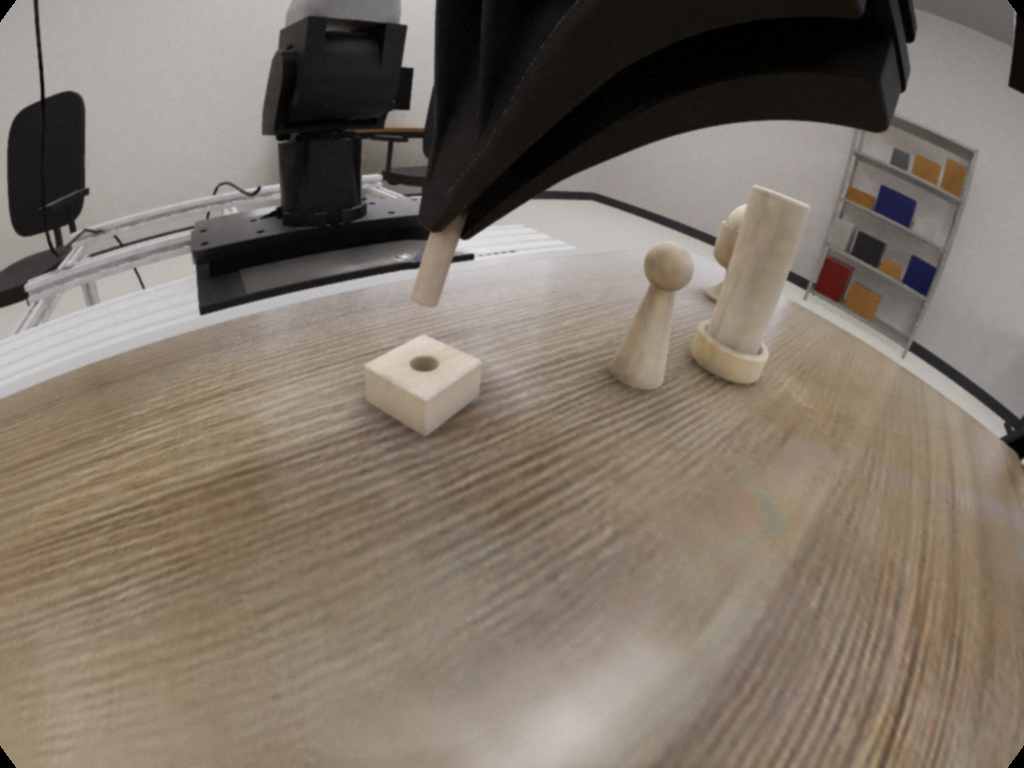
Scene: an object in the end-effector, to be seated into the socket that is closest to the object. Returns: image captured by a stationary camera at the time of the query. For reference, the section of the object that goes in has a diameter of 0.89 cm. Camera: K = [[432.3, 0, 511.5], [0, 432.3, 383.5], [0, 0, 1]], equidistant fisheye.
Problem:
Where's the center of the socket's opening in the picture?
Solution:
[424, 362]
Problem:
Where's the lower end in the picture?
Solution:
[423, 301]
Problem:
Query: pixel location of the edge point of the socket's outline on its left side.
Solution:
[409, 362]
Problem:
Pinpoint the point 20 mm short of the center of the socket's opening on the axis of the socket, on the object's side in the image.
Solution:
[425, 308]
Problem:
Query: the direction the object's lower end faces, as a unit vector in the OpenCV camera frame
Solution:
[-0.35, 0.85, 0.39]
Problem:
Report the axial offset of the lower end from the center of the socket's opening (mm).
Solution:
23
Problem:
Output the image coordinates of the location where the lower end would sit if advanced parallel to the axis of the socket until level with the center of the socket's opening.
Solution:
[422, 363]
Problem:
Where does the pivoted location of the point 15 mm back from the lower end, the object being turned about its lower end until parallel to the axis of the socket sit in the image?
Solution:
[425, 256]
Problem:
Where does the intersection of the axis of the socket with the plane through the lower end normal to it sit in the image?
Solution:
[425, 301]
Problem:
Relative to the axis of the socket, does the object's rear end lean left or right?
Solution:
right
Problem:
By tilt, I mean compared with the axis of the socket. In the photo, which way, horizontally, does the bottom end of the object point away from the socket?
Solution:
Left
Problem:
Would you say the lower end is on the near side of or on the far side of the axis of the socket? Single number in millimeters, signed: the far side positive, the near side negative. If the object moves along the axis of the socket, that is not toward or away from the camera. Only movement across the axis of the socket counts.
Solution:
-1
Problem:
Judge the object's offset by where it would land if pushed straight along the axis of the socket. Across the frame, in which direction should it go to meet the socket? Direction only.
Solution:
right
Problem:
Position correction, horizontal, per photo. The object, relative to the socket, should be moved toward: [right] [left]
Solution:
Right
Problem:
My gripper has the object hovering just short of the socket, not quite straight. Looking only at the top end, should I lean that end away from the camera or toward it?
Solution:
Toward the camera.
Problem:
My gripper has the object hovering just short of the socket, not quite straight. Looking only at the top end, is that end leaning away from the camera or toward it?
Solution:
Away from the camera.
